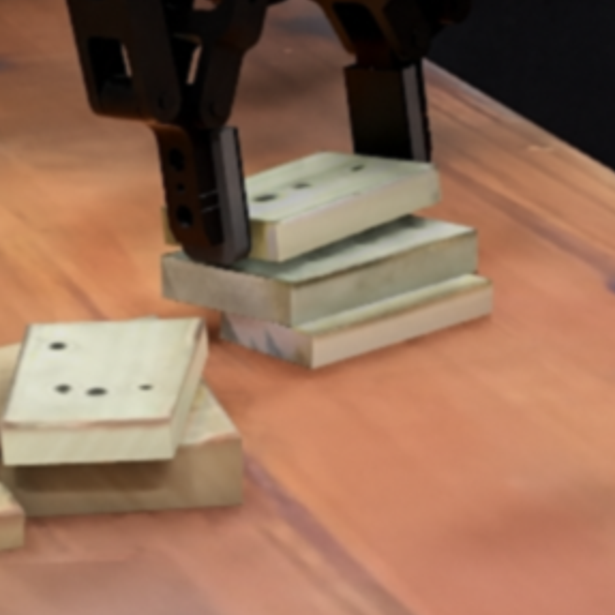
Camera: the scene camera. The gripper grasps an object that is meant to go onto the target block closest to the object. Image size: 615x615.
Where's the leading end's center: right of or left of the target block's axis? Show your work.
Leading end at (302, 223), target block at (319, 241)
Gap along the axis ≈ 2.5 mm
Pushed straight on, it lands at (303, 232)
Its miss has a component of 15.4 px left
Scale that way ≈ 3.57 px/mm
Offset = 15.4 / 3.57 = 4.3 mm
Answer: Left

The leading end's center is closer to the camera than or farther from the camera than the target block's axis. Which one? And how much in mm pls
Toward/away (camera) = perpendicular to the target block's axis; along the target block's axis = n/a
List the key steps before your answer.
Leading end at (302, 223), target block at (319, 241)
Gap along the axis ≈ 2.5 mm
Pushed straight on, it lands at (303, 232)
Its miss has a component of 10.2 px farther from the camera
Scale that way ≈ 1.04 px/mm
Offset = 10.2 / 1.04 = 9.8 mm
Answer: Farther, 9.8 mm

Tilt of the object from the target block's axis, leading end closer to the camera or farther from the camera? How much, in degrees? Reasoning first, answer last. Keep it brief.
Leading end at (302, 223)
10 mm back along its center line: (298, 189)
If it were straight, that would be at (301, 189)
The difference has a component of 0.4 px farther from the camera
At about 1.01 px/mm, that's 0.4 / 1.01 = 0.4 mm
Its top leans asin(0.4 / 10) = 2° that way, so its leading end points closer to the camera
Answer: Closer, 2 degrees
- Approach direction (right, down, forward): [0.06, 0.94, 0.35]
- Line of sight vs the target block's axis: 73 degrees
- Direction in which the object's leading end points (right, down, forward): [0.13, 0.94, 0.31]
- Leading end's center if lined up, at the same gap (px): (318, 233)
